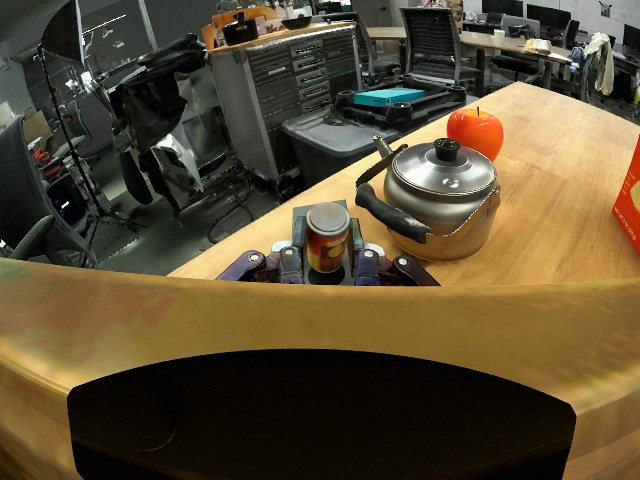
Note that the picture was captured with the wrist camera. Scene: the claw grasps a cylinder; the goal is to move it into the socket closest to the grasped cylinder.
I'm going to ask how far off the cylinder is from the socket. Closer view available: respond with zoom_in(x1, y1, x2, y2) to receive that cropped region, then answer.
zoom_in(240, 190, 380, 330)
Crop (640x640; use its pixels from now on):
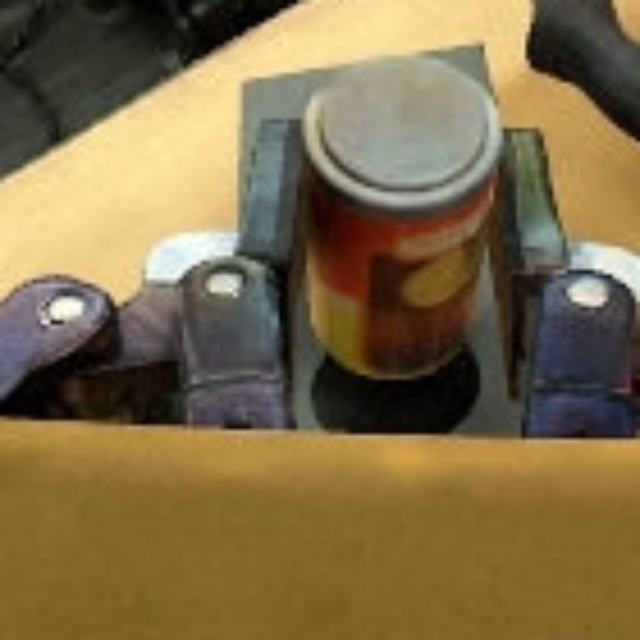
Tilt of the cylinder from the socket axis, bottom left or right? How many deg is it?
left, 7°
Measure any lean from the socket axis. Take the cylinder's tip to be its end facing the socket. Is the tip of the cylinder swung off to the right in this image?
No.
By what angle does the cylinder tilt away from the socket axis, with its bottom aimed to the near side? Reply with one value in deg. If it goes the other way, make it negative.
-15
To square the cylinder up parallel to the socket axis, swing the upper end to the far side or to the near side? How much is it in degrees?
far side, 15°
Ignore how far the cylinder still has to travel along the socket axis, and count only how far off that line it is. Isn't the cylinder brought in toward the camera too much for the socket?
No
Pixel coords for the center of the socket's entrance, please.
(394, 385)
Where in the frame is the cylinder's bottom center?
(392, 310)
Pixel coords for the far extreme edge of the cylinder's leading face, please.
(381, 243)
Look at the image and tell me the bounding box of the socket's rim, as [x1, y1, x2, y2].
[309, 323, 480, 452]
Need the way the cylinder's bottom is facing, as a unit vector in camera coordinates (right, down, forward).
[-0.02, 0.56, 0.83]
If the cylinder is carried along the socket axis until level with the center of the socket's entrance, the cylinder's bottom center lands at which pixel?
(395, 326)
